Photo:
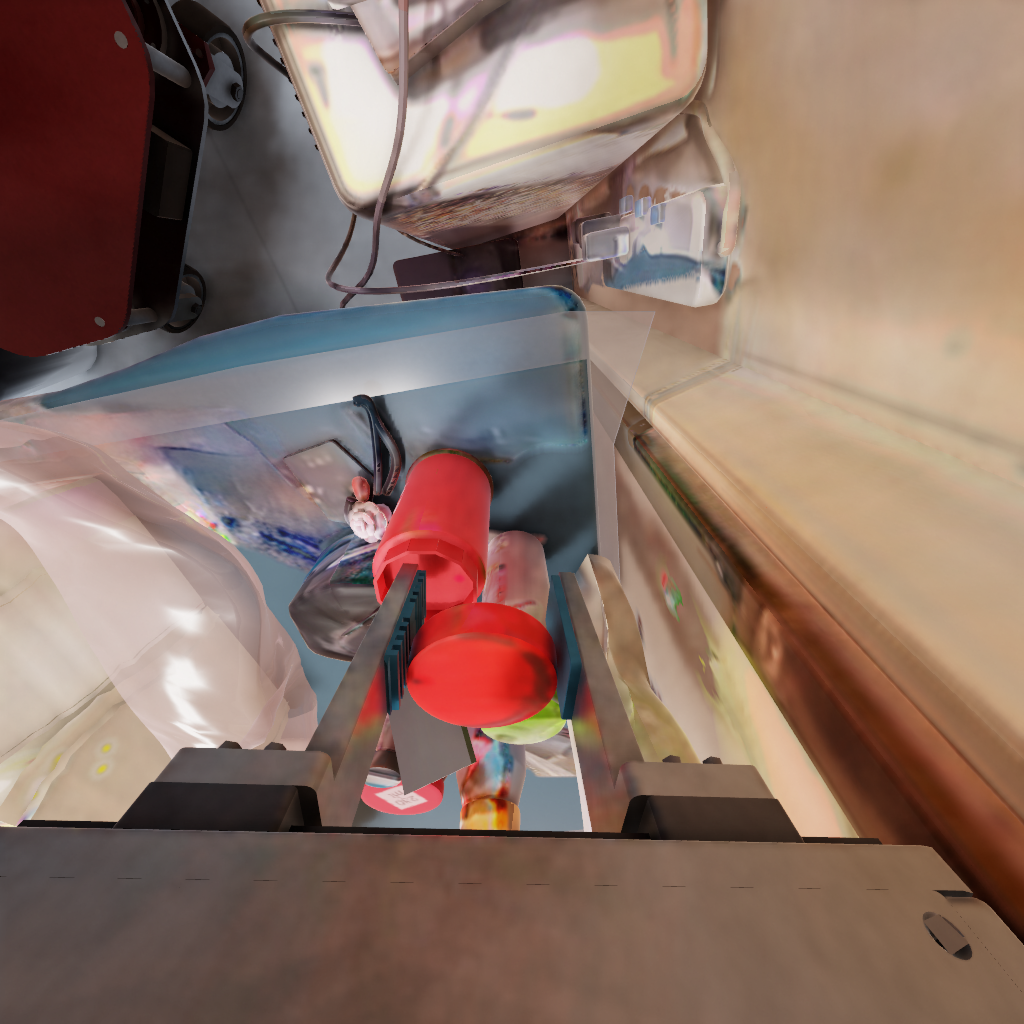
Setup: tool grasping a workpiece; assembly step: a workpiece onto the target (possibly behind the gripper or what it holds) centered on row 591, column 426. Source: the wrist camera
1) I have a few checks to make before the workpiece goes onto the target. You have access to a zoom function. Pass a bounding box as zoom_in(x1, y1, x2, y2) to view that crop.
zoom_in(210, 450, 640, 880)
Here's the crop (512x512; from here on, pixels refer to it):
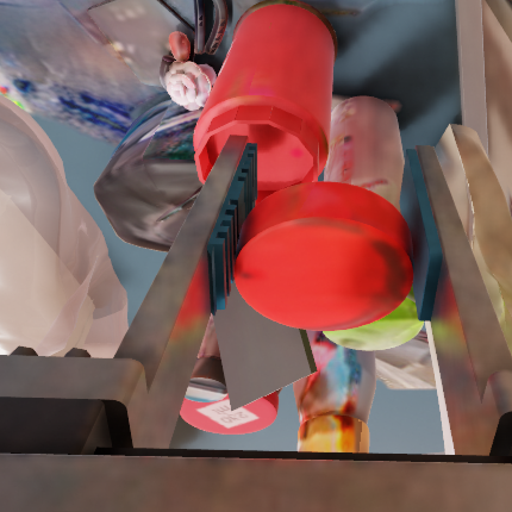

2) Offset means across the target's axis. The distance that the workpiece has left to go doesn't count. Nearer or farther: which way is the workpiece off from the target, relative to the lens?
Nearer

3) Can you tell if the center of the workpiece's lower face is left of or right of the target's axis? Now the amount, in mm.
23.8 mm right

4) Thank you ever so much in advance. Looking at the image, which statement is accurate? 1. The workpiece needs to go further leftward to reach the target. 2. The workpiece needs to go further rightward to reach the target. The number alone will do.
1
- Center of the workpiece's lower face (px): (326, 242)
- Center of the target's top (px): (257, 168)
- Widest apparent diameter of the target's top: 125 px
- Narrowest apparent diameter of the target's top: 90 px
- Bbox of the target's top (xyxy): [194, 120, 318, 210]
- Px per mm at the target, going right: 3.0
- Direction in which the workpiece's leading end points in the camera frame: [-0.01, -0.51, 0.86]
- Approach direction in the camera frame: [-0.02, -0.53, 0.85]
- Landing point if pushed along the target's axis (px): (329, 165)
